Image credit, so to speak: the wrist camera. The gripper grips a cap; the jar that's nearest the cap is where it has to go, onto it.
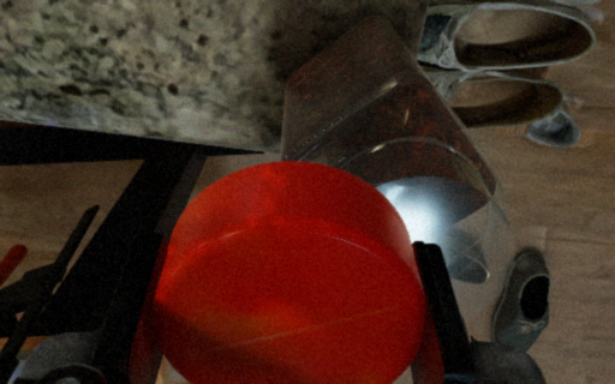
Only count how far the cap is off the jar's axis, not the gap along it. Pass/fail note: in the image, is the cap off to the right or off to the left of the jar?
Off to the left
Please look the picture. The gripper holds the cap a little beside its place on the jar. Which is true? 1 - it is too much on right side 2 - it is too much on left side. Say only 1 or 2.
2
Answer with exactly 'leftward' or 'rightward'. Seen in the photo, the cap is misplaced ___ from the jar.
leftward
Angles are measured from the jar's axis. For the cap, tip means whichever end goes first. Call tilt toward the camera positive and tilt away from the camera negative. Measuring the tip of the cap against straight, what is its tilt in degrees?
+5.2°
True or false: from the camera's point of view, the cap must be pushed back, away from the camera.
True
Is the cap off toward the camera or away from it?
toward
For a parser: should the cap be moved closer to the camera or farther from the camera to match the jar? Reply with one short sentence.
It should be moved farther from the camera.
